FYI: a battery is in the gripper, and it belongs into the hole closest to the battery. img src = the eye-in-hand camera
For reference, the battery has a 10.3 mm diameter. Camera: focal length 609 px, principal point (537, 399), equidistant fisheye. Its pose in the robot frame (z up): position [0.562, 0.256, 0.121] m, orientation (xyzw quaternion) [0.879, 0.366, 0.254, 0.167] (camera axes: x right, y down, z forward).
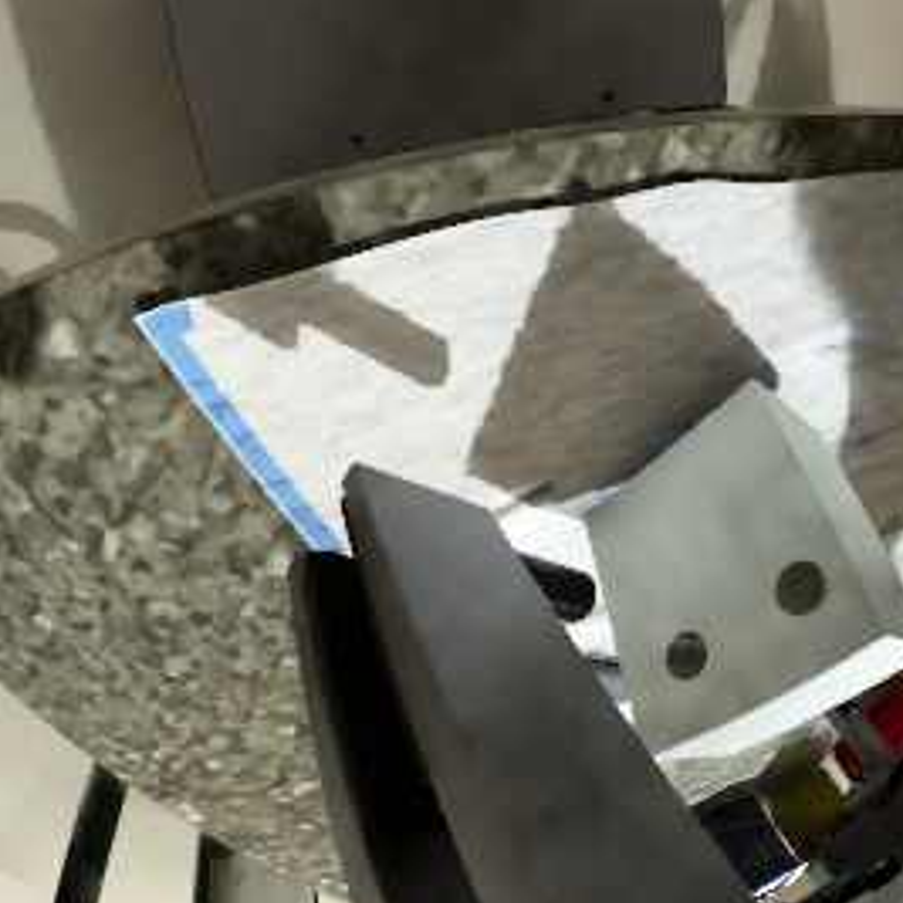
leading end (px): (580, 598)
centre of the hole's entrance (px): (685, 656)
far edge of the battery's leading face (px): (562, 594)
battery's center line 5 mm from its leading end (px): (561, 592)
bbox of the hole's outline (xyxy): [665, 631, 707, 681]
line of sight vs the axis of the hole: 37°
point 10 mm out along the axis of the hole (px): (658, 651)
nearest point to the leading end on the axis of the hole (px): (586, 639)
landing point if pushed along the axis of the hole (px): (677, 621)
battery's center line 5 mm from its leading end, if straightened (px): (561, 593)
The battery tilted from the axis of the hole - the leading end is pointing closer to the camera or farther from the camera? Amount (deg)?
0°
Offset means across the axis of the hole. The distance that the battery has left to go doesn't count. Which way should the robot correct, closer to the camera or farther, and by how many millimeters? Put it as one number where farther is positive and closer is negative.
-4.4 mm
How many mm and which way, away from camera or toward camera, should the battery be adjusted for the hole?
4.4 mm toward the camera.
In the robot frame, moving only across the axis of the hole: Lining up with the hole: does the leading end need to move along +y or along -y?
-y
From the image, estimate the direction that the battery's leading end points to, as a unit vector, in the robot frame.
[0.97, 0.22, 0.01]
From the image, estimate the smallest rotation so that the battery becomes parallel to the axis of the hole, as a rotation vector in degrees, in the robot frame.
[0, 0, 0]
